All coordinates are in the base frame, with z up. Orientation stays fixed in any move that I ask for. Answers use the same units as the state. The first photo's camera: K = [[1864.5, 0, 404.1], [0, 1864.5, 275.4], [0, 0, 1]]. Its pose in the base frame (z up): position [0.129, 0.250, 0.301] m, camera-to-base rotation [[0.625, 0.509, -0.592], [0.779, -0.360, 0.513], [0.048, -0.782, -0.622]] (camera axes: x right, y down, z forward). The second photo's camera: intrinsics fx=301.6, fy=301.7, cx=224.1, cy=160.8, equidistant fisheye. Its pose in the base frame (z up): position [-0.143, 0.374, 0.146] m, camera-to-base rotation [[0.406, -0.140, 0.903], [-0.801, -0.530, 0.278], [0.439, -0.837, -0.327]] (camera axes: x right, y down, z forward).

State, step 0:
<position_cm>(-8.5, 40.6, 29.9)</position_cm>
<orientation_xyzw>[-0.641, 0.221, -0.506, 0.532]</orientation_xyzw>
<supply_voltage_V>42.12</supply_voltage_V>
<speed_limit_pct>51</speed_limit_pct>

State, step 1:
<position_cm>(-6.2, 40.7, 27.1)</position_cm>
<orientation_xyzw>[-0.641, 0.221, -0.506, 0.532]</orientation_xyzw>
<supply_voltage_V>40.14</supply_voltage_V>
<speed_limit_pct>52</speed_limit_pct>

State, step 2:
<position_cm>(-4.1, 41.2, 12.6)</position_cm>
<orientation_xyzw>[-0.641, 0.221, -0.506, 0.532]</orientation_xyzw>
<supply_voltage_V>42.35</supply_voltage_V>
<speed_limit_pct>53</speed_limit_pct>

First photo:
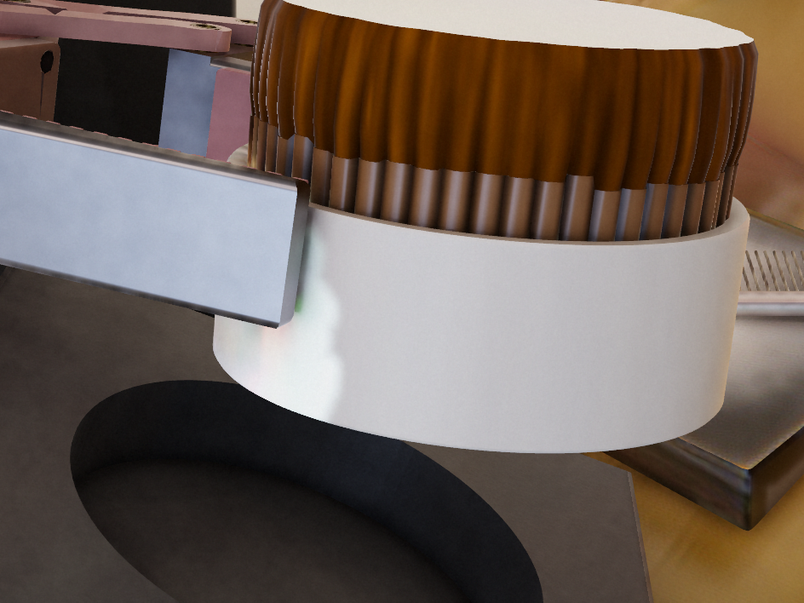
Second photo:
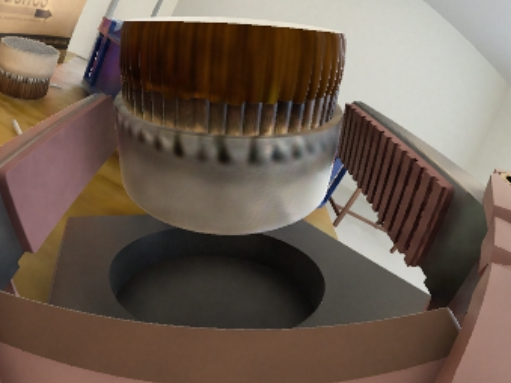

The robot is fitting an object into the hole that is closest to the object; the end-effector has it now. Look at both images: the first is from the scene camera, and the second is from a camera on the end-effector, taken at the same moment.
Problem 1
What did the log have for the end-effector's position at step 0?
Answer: (-8.5, 40.6, 29.9)
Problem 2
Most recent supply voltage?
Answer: 42.35 V
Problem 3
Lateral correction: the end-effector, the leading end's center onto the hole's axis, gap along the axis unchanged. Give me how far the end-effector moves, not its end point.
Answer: (-1.3, -0.5, 0.2)
